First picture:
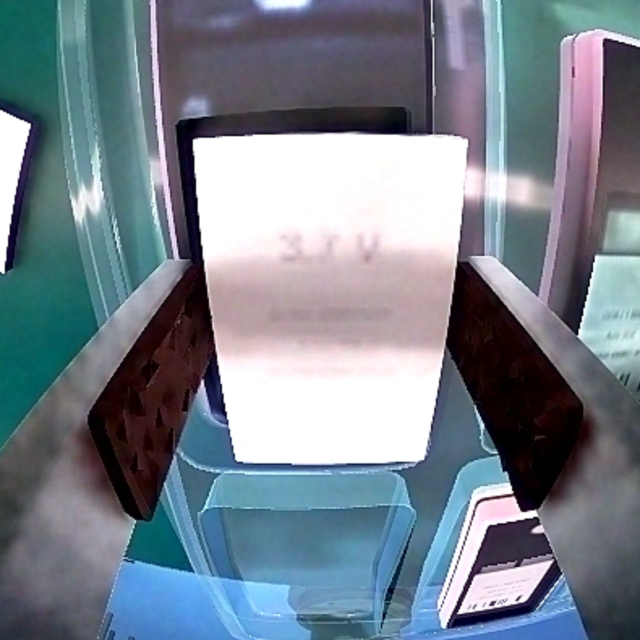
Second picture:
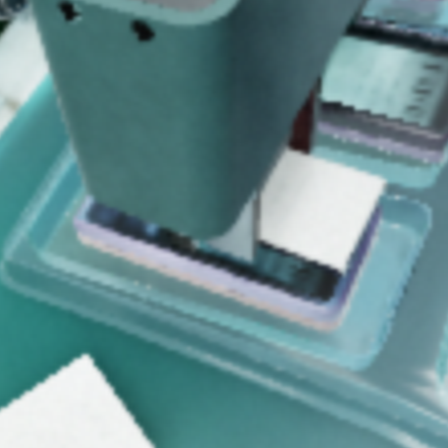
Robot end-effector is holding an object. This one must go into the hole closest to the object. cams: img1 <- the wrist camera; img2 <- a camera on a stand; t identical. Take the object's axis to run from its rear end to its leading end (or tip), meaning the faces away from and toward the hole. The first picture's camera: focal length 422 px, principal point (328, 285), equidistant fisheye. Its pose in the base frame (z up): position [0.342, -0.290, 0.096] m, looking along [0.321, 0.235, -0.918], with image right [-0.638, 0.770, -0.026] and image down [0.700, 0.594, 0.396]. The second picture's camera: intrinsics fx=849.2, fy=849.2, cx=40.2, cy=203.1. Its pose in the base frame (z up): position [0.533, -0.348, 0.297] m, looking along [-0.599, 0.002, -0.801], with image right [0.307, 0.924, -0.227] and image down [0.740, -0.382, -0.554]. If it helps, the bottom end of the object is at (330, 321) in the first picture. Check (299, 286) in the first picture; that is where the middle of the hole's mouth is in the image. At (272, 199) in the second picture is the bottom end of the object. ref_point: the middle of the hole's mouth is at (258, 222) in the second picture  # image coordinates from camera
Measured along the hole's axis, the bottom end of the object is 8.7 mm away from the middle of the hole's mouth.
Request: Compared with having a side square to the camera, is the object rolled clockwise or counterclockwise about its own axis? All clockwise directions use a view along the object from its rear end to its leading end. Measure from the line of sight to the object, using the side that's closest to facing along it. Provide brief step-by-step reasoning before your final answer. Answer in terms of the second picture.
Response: Across its leading end, its midline runs from (190, 170) to (364, 230)
Square to the camera, that would run from (181, 196) to (370, 202)
So it's rolled about 22° clockwise
=> Clockwise
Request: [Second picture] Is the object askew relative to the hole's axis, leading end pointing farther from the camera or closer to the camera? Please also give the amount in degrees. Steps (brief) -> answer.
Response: Leading end at (272, 199)
10 mm back along its center line: (273, 182)
If it were straight, that would be at (272, 183)
The difference has a component of 0.6 px farther from the camera
At about 2.29 px/mm, that's 0.6 / 2.29 = 0.3 mm
Its rear end leans asin(0.3 / 10) = 2° that way, so its leading end points closer to the camera
=> Closer, 2 degrees
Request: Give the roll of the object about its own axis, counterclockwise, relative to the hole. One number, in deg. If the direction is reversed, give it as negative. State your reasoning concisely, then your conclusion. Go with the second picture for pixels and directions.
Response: Across its leading end, its midline runs from (190, 170) to (364, 230)
Matched to the hole, that would run from (188, 172) to (365, 228)
So it's rolled about 2° clockwise
=> -2
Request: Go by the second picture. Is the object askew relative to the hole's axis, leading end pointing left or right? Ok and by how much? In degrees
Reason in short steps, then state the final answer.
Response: Leading end at (272, 199)
10 mm back along its center line: (273, 182)
If it were straight, that would be at (272, 183)
The difference has a component of 0.9 px right
At about 2.89 px/mm, that's 0.9 / 2.89 = 0.3 mm
Its rear end leans asin(0.3 / 10) = 2° that way, so its leading end points left
=> Left, 2 degrees
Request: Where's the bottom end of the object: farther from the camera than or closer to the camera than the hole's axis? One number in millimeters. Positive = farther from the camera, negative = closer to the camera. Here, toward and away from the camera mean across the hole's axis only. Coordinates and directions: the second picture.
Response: 4.5
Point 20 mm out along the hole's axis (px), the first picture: (288, 338)
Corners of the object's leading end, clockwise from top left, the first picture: (200, 136), (459, 136), (420, 446), (239, 447)
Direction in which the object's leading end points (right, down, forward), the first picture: [-0.01, -0.41, 0.91]
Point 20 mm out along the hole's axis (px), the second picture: (257, 192)
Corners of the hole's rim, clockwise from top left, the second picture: (197, 153), (372, 204), (330, 303), (150, 239)
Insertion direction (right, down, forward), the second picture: [0.23, 0.55, 0.80]
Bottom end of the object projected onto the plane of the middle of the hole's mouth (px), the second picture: (273, 212)
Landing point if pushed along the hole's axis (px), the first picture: (331, 300)
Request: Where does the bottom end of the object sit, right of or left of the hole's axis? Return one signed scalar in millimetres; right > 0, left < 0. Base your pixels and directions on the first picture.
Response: 6.6
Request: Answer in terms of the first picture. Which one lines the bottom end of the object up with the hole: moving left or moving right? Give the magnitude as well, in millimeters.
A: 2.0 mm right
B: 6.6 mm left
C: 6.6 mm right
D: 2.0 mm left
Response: B
